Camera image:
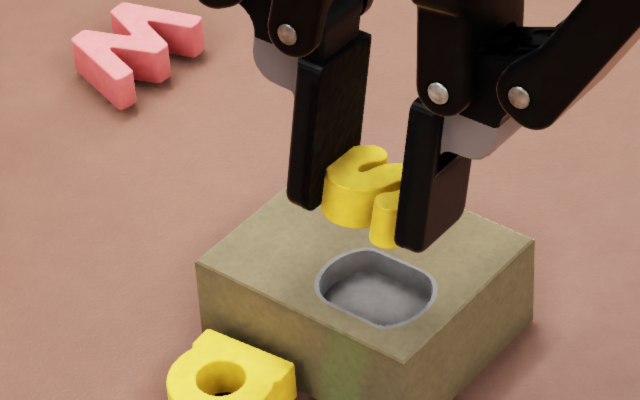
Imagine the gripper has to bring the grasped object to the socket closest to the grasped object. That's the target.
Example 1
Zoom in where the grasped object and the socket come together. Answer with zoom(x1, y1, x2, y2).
zoom(270, 170, 500, 400)
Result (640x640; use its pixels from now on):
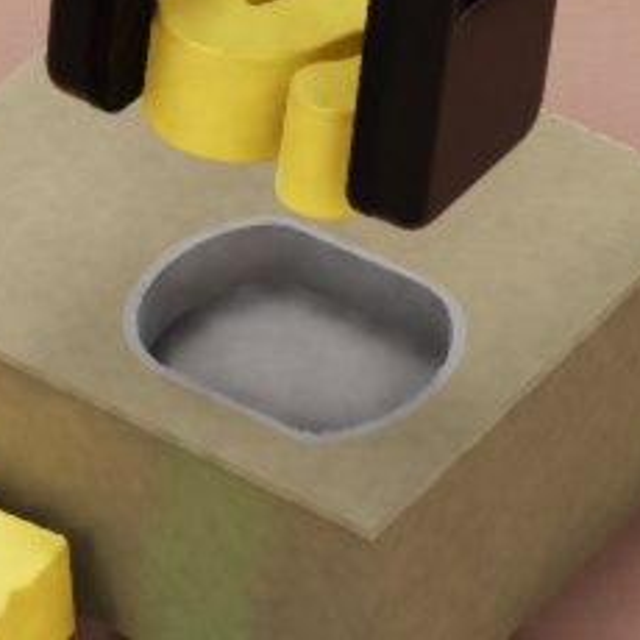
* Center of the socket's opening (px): (293, 326)
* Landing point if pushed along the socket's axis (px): (301, 336)
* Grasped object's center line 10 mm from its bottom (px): (308, 25)
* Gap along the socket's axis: 23 mm
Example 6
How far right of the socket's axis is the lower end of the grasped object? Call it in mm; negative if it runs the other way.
1
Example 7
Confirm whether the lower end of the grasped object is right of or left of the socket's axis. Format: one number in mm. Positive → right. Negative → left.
1
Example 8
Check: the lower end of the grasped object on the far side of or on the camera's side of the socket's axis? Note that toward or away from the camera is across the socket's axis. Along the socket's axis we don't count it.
Camera's side
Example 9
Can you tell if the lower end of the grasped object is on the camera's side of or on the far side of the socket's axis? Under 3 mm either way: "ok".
ok
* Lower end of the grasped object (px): (293, 126)
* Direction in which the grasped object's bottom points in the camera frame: [-0.11, 0.81, 0.57]
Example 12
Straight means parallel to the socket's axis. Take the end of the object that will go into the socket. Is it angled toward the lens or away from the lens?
Toward the lens
